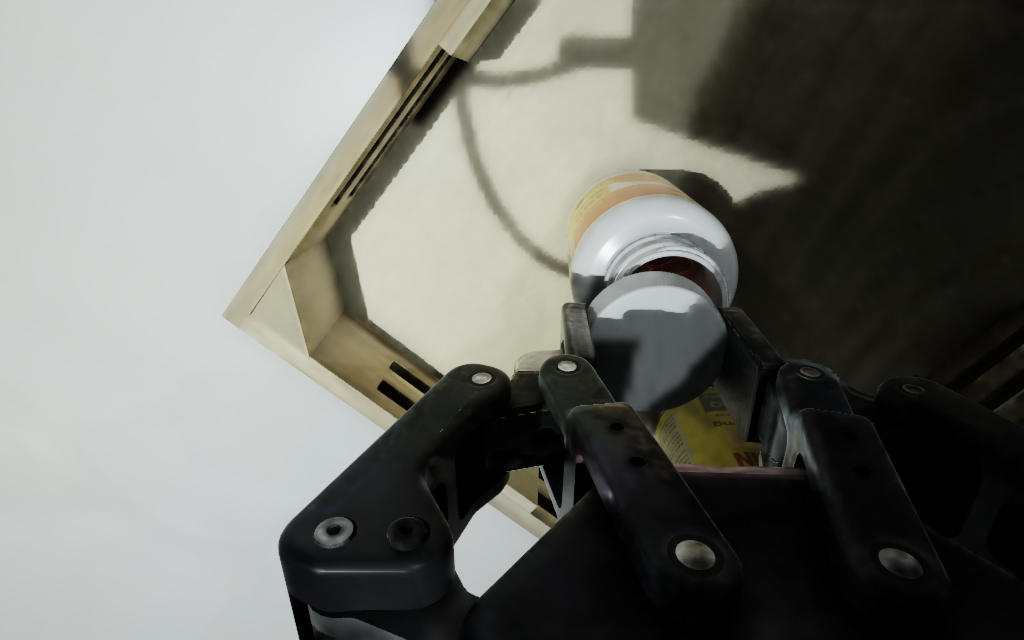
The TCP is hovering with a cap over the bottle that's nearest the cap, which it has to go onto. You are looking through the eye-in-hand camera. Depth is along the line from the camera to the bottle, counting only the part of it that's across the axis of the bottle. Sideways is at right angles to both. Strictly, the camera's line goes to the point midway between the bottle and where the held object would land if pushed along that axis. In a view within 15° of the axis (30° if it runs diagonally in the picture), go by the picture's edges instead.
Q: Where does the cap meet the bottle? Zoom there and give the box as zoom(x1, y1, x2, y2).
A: zoom(540, 190, 800, 450)
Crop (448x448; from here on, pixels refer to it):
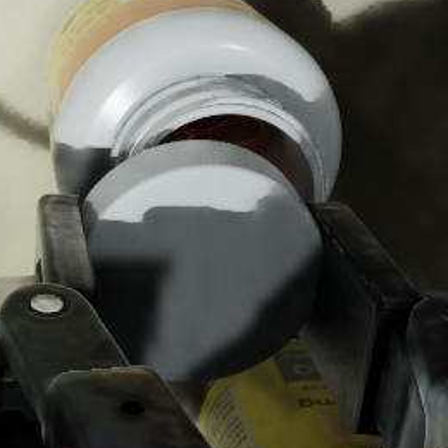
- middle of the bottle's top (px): x=222, y=201
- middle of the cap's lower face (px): x=186, y=249
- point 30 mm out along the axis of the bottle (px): x=261, y=271
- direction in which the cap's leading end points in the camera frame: [0.02, -0.44, 0.90]
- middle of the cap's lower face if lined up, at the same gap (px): x=231, y=218
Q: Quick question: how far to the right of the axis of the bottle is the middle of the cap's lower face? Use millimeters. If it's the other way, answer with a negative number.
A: -9.0
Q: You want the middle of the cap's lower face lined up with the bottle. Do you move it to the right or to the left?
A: right
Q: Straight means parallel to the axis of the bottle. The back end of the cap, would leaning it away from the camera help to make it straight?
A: No
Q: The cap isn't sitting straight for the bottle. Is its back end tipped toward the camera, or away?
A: Away
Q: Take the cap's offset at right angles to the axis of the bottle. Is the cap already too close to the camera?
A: No
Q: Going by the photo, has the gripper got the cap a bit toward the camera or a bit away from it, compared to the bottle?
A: A bit away from the camera, 1.8 mm.
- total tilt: 5.2°
